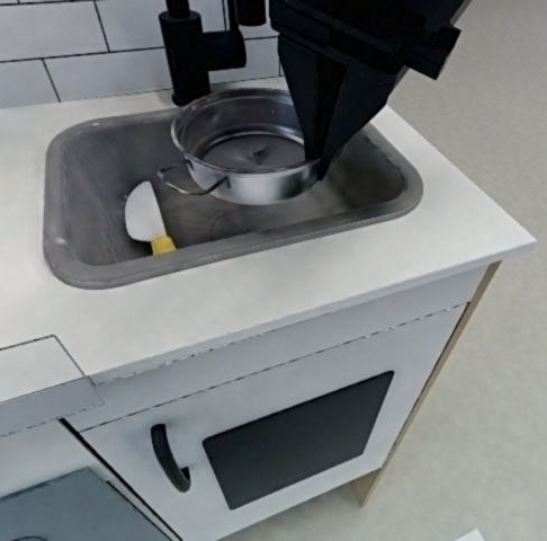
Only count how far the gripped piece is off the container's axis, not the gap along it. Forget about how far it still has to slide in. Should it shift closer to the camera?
No
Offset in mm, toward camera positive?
30.0 mm
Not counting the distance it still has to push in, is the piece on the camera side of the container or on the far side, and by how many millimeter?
On the camera side, 30.0 mm.
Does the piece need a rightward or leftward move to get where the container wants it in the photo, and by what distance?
Leftward, 16.7 mm
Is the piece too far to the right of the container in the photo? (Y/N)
Y
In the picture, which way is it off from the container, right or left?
right
